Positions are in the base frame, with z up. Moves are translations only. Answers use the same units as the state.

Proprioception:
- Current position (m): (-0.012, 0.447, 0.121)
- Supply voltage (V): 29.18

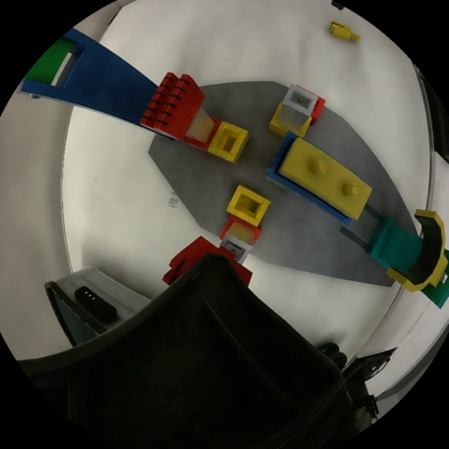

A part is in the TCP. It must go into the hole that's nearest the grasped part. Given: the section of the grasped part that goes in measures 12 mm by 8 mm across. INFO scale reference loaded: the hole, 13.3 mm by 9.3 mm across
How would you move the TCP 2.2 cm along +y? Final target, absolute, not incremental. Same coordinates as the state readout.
(-0.012, 0.469, 0.121)
